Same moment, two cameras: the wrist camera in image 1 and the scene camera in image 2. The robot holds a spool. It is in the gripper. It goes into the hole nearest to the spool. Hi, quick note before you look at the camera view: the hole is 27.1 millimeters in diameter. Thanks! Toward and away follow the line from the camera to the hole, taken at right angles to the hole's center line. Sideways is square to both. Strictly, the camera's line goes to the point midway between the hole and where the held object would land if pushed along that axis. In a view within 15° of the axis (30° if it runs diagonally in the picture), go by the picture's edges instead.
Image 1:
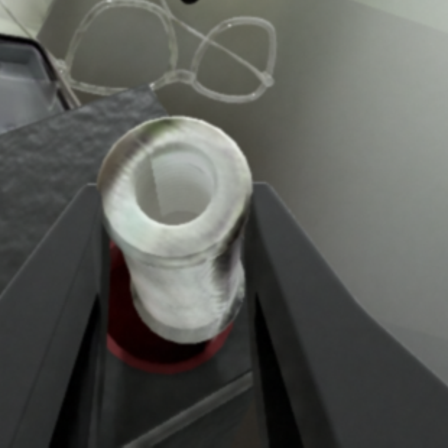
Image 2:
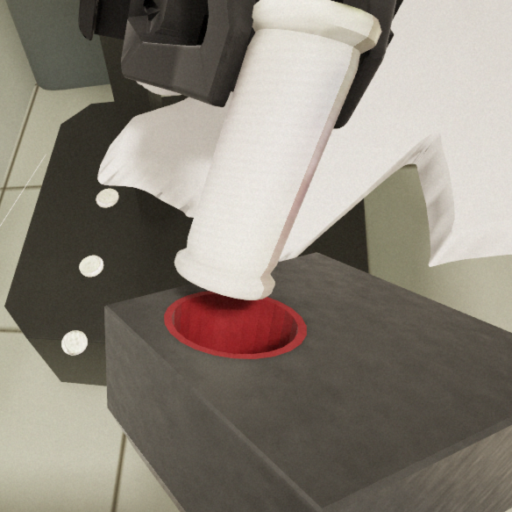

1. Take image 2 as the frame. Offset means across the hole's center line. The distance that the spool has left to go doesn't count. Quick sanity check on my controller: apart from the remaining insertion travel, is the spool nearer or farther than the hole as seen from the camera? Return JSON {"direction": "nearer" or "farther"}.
{"direction": "farther"}
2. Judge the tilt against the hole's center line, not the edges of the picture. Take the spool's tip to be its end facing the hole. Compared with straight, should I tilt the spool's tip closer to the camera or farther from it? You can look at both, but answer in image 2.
Farther from the camera.
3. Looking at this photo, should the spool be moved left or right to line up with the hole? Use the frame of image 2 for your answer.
It should be moved right.
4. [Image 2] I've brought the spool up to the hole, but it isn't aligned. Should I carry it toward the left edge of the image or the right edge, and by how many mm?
The right edge, 3.7 mm
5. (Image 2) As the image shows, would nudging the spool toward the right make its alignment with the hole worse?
No
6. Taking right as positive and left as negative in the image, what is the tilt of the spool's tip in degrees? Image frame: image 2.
-13°
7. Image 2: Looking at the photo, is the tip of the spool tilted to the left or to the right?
To the left.
